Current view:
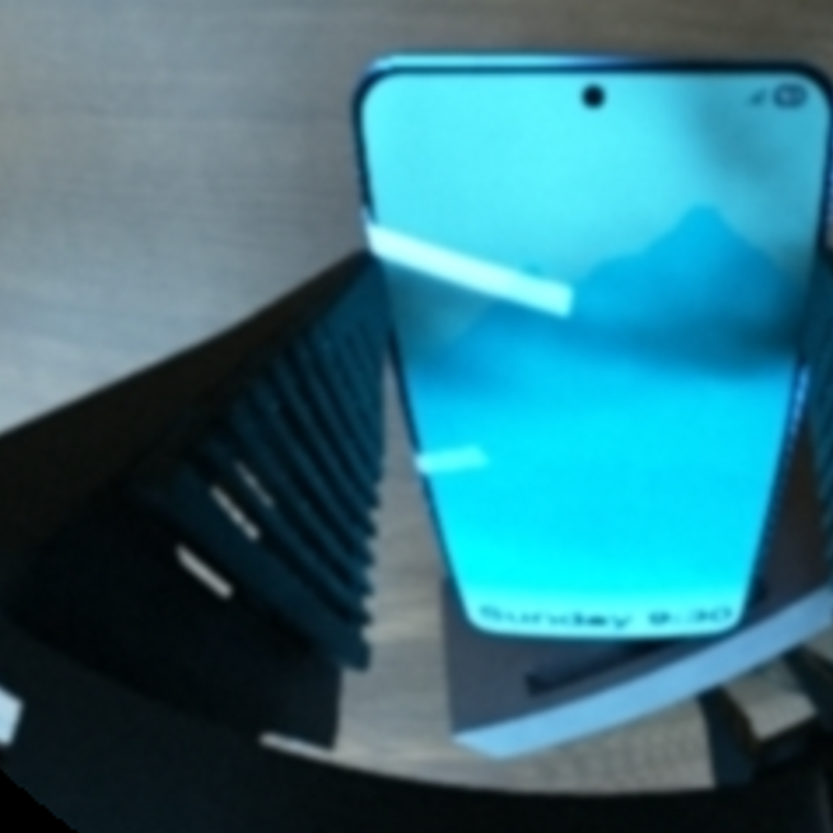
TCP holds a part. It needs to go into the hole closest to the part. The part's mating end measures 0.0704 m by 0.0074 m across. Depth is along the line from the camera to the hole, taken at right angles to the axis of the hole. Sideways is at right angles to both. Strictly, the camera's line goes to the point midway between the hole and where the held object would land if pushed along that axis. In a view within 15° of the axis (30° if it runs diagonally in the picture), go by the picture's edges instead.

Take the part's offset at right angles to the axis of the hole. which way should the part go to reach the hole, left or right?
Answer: right
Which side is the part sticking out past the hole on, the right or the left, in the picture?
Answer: left
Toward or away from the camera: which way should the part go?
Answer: Toward the camera
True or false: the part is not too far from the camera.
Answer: False
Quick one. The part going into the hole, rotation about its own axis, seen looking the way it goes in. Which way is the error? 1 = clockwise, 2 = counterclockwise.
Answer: 1
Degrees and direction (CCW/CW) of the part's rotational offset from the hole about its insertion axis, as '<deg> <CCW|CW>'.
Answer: 14 CW
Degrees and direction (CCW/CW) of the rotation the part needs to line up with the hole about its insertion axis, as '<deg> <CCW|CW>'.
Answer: 14 CCW
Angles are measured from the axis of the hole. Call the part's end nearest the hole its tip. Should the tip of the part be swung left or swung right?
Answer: It should be swung right.
